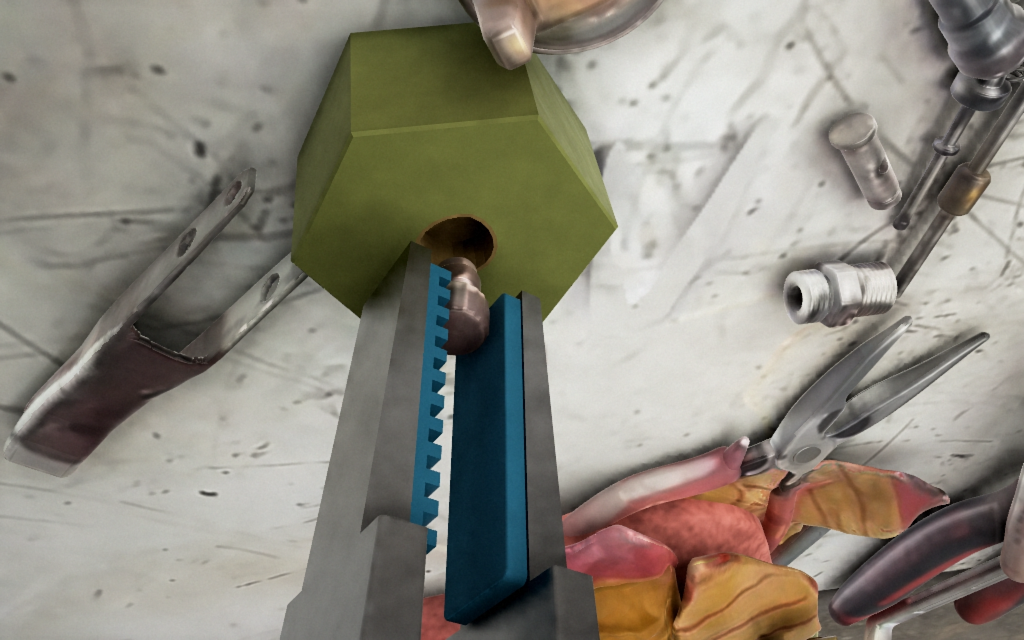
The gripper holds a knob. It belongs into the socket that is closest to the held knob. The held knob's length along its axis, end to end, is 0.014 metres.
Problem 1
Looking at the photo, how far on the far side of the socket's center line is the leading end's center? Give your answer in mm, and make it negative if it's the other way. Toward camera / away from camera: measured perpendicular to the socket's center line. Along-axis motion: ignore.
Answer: 2
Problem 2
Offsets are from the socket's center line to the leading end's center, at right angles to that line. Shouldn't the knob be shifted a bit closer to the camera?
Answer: Yes
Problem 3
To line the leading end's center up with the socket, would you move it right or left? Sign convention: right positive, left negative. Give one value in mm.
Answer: 1
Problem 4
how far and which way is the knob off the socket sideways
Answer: 1 mm left
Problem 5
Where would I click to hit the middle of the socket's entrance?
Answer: x=457, y=246
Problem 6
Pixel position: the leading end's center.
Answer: x=456, y=271
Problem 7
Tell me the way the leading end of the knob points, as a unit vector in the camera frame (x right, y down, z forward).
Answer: [-0.01, -0.74, 0.67]
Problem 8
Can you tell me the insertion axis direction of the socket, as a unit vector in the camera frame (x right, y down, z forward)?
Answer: [-0.13, -0.73, 0.67]
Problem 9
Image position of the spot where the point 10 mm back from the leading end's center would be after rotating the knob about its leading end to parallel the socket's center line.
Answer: x=461, y=315
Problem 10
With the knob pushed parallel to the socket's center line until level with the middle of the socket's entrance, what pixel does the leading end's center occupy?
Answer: x=454, y=253
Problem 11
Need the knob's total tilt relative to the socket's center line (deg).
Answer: 7
